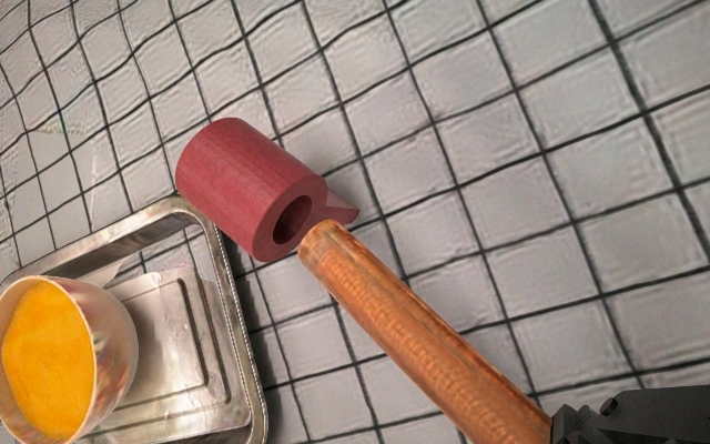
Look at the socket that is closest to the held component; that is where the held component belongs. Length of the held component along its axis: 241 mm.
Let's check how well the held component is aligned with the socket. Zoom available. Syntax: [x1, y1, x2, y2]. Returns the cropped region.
[220, 110, 490, 380]
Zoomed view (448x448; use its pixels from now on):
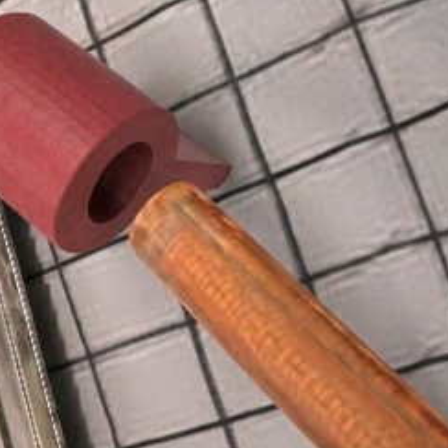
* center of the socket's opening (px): (120, 183)
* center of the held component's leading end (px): (160, 215)
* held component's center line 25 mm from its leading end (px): (221, 274)
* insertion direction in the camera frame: [-0.75, -0.56, 0.35]
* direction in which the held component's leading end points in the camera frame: [-0.67, -0.60, 0.44]
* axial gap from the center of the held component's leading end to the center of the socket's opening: 16 mm
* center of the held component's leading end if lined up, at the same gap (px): (160, 215)
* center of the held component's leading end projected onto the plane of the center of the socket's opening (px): (120, 183)
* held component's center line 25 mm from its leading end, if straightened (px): (229, 269)
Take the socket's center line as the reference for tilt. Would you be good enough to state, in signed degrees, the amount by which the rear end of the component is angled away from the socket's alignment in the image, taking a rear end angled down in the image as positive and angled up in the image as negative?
+5°
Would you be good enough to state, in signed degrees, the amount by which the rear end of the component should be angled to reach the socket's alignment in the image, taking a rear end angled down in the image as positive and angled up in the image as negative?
-5°
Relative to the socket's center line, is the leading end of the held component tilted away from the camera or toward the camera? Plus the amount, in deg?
5° away
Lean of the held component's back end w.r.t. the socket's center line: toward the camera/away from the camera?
toward
